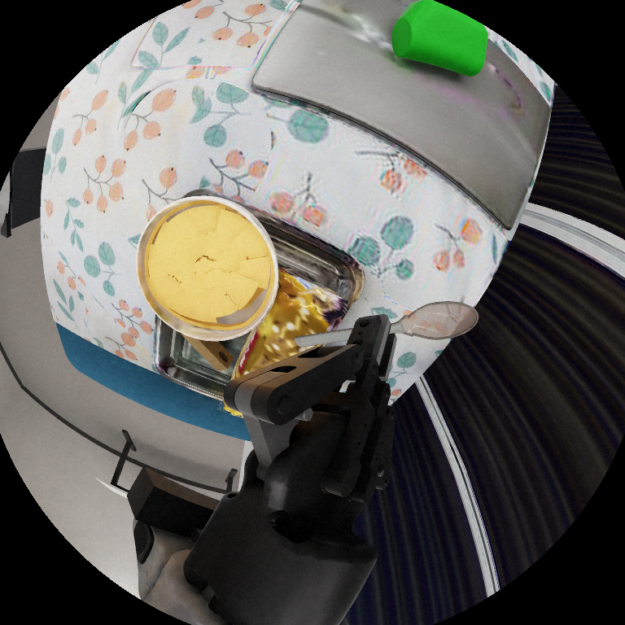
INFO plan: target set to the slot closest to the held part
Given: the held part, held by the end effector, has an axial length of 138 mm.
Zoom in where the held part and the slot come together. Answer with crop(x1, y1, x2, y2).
crop(180, 260, 380, 460)
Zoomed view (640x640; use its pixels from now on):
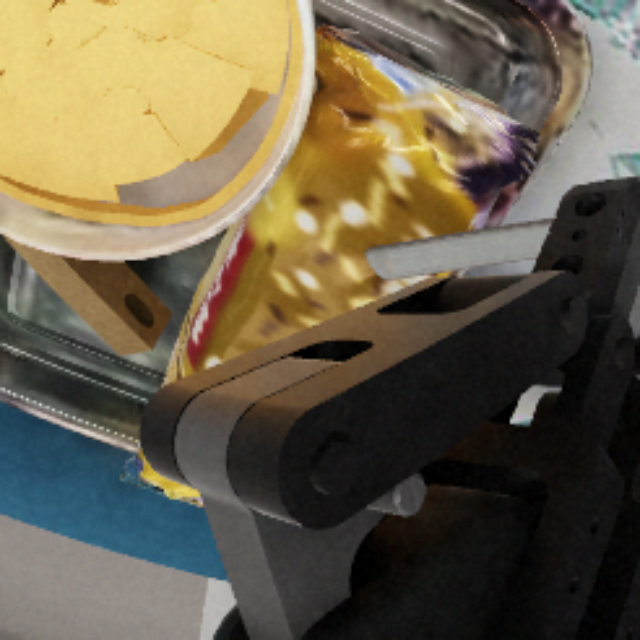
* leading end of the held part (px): (373, 265)
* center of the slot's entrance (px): (139, 310)
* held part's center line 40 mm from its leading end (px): (507, 247)
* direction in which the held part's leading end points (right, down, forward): [-0.80, 0.17, 0.57]
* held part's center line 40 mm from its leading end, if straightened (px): (512, 230)
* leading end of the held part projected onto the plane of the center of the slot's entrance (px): (142, 316)
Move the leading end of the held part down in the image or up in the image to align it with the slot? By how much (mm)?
up, 2.3 mm
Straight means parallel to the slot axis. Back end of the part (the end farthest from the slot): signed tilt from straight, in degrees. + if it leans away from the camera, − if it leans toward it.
-6.8°
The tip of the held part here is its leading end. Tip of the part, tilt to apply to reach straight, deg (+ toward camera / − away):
6.8°
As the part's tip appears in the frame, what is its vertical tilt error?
Tip tilted up
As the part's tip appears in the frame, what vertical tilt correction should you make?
Tip tilted down
